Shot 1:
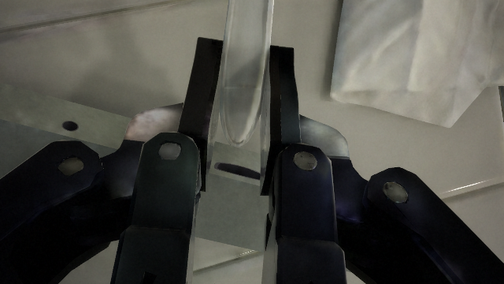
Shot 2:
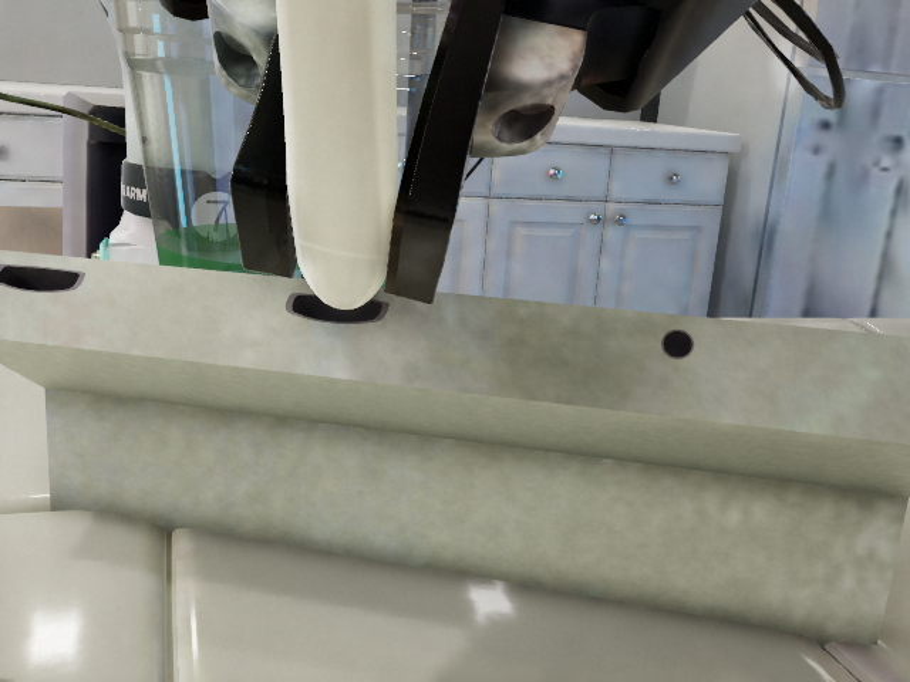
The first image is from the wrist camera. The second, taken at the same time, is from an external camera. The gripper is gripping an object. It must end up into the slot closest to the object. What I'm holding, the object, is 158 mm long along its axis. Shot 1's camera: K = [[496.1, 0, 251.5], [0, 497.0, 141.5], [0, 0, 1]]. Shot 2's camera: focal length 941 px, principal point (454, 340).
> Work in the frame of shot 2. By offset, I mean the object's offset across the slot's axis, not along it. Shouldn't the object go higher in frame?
Yes

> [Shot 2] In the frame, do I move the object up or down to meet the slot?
up

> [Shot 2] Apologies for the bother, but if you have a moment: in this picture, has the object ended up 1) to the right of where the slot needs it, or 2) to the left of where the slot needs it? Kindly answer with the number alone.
1

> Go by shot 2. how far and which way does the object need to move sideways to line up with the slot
3.3 mm left

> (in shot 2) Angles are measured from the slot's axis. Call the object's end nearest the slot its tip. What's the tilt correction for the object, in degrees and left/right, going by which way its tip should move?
14° right

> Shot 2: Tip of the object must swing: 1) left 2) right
2

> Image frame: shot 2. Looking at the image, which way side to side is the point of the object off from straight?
Left
